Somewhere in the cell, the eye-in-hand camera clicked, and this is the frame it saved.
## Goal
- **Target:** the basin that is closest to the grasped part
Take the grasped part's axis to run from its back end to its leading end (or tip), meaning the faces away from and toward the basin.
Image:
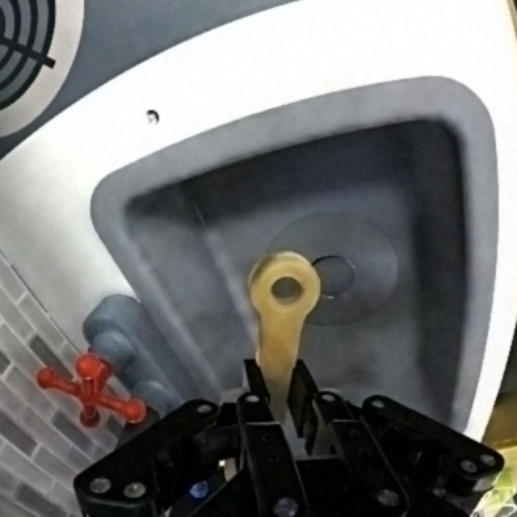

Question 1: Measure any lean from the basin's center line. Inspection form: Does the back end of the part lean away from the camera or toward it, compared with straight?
The back end leans 13° toward the camera.
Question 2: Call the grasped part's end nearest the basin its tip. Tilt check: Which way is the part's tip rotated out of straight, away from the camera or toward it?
The tip is rotated 13° away from the camera.
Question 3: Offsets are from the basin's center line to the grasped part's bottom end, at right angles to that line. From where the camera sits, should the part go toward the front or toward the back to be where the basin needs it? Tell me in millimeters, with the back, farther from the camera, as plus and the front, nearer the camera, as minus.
-9.7 mm
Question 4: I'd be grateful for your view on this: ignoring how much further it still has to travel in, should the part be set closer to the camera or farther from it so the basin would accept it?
closer
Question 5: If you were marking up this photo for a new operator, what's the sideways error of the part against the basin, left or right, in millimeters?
Left, 29.8 mm
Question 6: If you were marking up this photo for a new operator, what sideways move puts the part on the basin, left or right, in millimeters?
Right, 29.8 mm
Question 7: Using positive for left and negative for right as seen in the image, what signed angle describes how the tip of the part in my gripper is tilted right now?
15°
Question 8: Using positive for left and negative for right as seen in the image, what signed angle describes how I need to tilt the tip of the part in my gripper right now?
-15°
